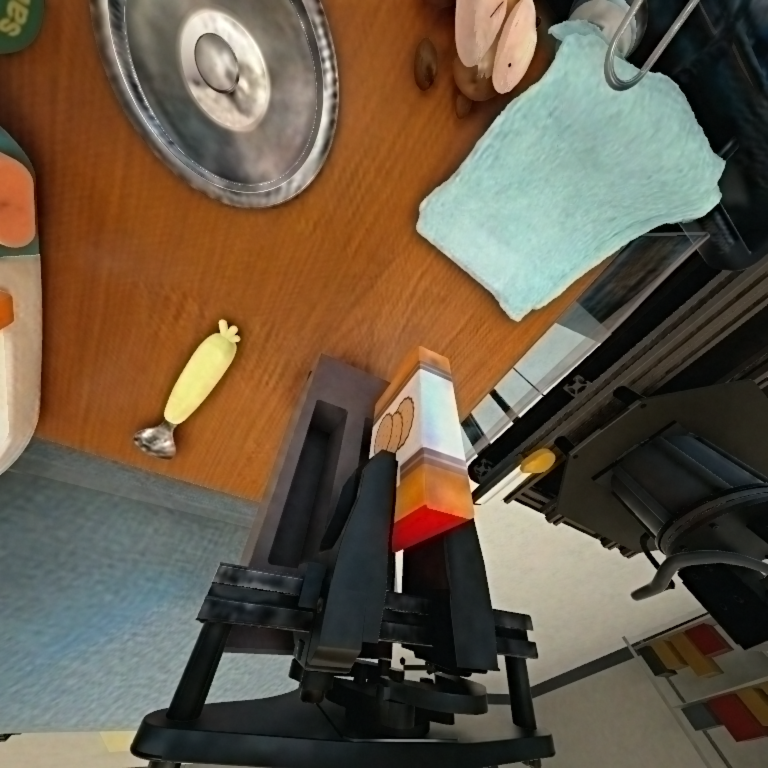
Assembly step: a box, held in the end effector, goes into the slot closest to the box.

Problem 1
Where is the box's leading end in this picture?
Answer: (384,465)
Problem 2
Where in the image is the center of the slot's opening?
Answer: (372,484)
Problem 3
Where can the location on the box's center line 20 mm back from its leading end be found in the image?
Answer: (404,445)
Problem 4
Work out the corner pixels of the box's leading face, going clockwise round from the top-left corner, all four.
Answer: (375,403), (401,413), (397,553), (357,545)
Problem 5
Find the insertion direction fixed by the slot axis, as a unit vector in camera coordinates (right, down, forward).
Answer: [-0.48, 0.56, 0.67]
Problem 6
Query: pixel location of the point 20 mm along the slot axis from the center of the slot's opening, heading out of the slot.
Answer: (394,470)
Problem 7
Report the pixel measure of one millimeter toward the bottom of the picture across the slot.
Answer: 2.2
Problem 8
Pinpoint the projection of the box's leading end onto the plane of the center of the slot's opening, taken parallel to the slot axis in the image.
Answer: (377,469)
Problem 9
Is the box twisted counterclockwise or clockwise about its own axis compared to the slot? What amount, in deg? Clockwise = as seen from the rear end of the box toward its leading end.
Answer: 1.5° clockwise
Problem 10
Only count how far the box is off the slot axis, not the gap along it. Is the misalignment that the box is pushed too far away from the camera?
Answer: Yes
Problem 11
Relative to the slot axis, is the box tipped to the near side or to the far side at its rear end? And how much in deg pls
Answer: 0.3° to the near side
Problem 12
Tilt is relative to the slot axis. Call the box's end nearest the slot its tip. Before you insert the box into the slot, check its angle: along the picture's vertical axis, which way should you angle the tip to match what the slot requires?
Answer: Up
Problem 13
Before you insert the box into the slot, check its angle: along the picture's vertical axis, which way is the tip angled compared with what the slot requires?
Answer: Down
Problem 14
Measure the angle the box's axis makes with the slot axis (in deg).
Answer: 4.5
